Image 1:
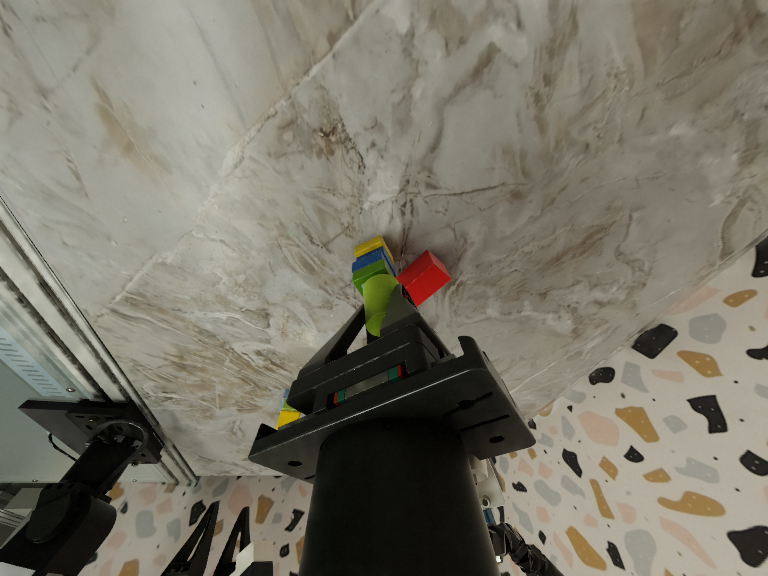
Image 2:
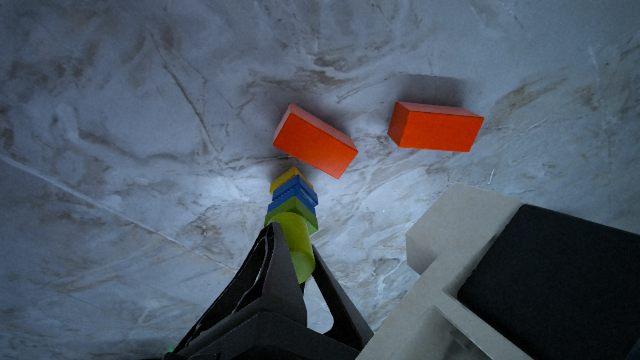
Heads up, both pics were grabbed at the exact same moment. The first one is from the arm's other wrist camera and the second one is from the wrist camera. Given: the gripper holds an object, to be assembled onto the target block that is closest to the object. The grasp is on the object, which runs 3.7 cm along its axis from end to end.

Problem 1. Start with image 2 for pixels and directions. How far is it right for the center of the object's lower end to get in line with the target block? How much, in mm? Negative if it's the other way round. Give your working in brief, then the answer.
Leading end at [286, 228], target block at [291, 229]
Gap along the axis ≈ 3.0 mm
Pushed straight on, it lands at [286, 225]
Its miss has a component of 4.7 px left
Scale that way ≈ 1.41 px/mm
Offset = 4.7 / 1.41 = 3.3 mm
=> 3.3

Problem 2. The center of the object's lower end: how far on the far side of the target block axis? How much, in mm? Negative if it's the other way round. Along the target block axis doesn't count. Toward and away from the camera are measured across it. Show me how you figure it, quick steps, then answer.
Image 2: leading end at [286, 228], target block at [291, 229]
Image 1: leading end at [381, 287], target block at [375, 287]
Let g be the gap along the axis, d the offset away from image 2's camera, and s the offset to the right in image 2
s ≈ -3.3 mm
In image 2 it looks -0.4 mm out along the axis: 0.67 g + 0.74 d + 0.01 s = -0.4
In image 1 it looks 4.0 mm across the axis (right is positive): -0.96 d - 0.28 s = 4.0
Solving: g = 3.0 mm, d = -3.2 mm
=> -3.2

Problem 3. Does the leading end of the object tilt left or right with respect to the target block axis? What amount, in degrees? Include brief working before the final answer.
Leading end at [286, 228]
20 mm back along its center line: [288, 248]
If it were straight, that would be at [285, 250]
The difference has a component of 2.7 px right
At about 1.61 px/mm, that's 2.7 / 1.61 = 1.7 mm
Its back end leans asin(1.7 / 20) = 5° that way, so its leading end points left
=> 5 degrees left
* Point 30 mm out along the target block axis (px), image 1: [377, 313]
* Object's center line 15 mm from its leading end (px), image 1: [383, 301]
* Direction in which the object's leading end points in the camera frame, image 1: [-0.12, -0.68, 0.72]
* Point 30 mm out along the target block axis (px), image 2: [291, 262]
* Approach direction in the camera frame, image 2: [-0.09, -0.52, 0.85]
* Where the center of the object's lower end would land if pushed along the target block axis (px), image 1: [380, 285]

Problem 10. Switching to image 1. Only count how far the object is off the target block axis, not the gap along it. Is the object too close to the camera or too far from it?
Too close

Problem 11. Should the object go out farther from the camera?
Yes
